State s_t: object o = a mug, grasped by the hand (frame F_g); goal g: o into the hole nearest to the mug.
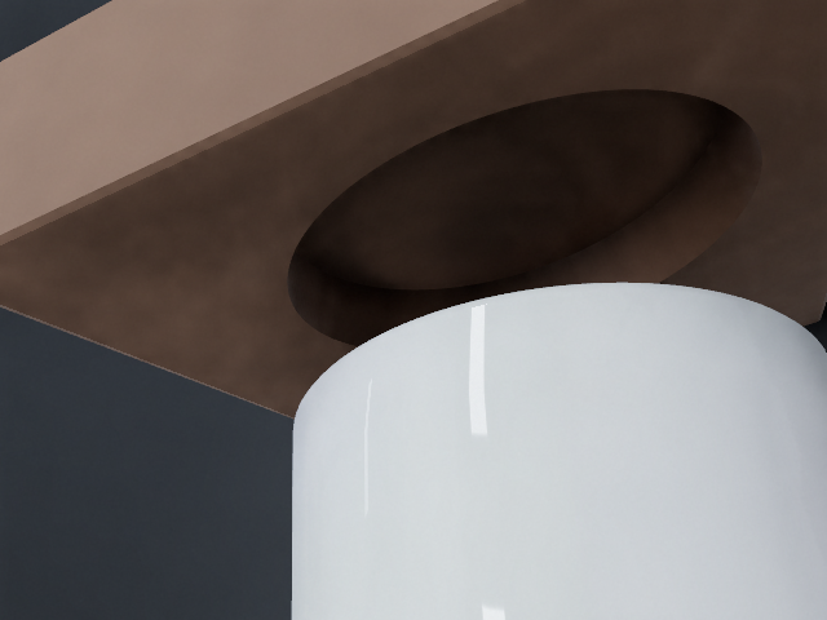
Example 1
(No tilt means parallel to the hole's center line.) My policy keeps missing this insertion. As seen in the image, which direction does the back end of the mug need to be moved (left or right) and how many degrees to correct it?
Right, 7 degrees

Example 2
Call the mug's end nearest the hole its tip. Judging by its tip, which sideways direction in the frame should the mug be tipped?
Left

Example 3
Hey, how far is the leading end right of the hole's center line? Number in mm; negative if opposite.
-4.0

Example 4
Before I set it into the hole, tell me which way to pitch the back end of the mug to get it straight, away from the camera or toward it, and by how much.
Away from the camera by 11°
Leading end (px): (552, 429)
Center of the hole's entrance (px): (522, 254)
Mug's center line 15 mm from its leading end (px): (565, 517)
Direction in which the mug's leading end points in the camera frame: [-0.04, -0.83, 0.56]
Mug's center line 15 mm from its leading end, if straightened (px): (579, 519)
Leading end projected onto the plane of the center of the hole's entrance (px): (501, 259)
